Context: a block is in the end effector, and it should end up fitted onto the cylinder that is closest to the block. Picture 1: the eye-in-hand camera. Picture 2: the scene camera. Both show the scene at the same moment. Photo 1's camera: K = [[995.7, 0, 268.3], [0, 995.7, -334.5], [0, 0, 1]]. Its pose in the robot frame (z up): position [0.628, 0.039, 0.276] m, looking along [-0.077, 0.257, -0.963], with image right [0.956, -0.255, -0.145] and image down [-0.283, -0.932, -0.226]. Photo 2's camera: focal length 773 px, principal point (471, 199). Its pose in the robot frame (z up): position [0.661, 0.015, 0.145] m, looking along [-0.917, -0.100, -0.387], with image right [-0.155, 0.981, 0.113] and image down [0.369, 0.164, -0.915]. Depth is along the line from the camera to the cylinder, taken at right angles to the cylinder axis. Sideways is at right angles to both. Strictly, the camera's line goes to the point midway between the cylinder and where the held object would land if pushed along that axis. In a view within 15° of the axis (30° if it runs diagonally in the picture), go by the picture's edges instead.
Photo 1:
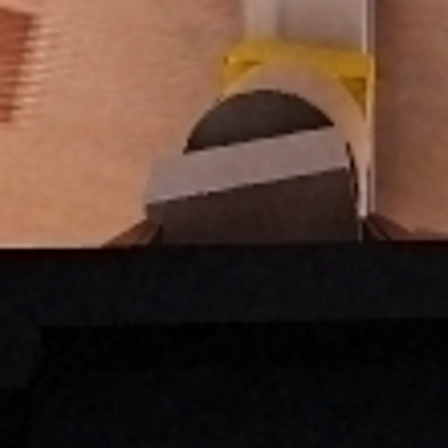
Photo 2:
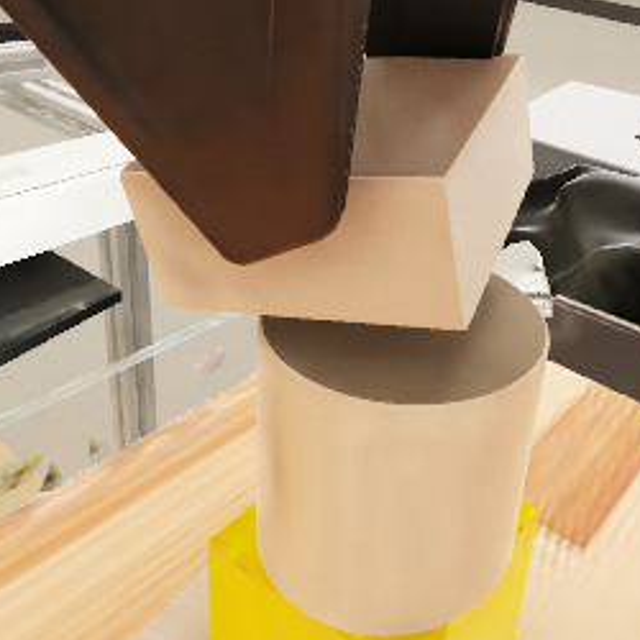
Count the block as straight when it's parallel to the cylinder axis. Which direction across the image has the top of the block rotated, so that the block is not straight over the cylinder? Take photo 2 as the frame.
Left

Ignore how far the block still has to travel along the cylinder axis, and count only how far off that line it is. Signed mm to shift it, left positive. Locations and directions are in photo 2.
-4.6 mm

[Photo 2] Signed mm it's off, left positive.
4.6 mm

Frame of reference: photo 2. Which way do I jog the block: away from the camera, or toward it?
toward

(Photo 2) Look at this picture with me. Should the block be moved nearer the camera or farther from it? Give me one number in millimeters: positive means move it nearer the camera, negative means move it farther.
+1.8 mm

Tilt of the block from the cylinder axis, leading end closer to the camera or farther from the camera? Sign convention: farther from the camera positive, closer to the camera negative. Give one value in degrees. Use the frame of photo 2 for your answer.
4

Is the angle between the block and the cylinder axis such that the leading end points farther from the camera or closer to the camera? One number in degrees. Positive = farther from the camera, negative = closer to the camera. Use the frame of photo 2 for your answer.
4

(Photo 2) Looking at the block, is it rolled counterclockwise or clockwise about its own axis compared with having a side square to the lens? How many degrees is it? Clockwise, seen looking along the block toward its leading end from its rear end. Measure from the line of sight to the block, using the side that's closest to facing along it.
Clockwise, 27 deg
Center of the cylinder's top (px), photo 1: (266, 187)
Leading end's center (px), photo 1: (261, 237)
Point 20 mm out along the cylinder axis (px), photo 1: (245, 227)
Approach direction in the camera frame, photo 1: [0.15, 0.23, 0.96]
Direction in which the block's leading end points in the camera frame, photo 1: [-0.02, 0.06, 1.00]
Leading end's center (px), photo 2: (369, 235)
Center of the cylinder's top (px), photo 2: (407, 314)
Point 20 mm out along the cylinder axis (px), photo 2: (424, 134)
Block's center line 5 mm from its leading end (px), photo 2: (360, 192)
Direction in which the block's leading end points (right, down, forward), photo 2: [0.11, 0.88, 0.46]
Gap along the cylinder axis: 8.0 mm
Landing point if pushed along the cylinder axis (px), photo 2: (364, 302)
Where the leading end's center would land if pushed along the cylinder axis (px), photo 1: (269, 221)

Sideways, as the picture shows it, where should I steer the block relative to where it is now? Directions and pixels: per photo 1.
Further left

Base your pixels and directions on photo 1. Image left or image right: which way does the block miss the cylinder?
Image right
